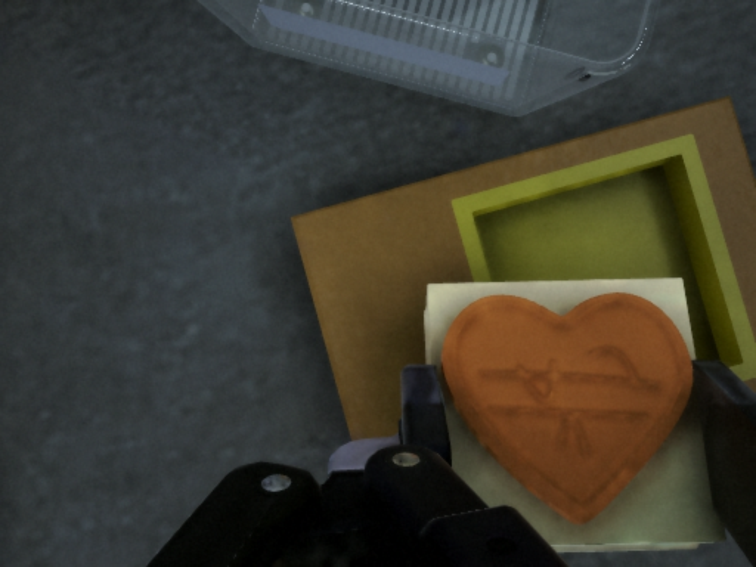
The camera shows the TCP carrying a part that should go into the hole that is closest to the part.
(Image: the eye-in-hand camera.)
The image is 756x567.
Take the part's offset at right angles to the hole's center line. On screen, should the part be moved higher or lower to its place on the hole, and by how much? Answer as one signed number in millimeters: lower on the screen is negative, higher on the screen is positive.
+30 mm

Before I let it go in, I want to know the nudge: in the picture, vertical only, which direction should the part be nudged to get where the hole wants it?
Up

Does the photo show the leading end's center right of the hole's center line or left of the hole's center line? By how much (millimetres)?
left, 18 mm

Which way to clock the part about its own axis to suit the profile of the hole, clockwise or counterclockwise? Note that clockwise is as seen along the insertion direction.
counterclockwise

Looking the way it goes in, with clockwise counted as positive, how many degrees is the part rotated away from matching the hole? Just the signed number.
+14

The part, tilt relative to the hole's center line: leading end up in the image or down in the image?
down

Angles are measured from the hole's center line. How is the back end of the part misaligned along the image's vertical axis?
Tilted up

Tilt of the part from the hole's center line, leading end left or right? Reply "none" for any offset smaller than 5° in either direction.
none

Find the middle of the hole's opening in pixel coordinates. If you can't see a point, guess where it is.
(607, 287)

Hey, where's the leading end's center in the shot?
(551, 424)

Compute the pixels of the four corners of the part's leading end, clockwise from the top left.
(423, 313), (657, 307), (694, 549), (434, 555)

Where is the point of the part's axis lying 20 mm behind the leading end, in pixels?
(570, 401)

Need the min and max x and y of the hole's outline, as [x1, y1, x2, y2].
[471, 153, 743, 422]

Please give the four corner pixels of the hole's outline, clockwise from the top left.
(471, 211), (681, 153), (743, 363), (531, 422)

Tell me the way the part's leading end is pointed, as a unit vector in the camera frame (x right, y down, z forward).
[0.01, 0.37, 0.93]

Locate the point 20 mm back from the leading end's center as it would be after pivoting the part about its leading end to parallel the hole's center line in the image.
(574, 437)

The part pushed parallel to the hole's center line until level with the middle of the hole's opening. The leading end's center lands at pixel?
(531, 413)
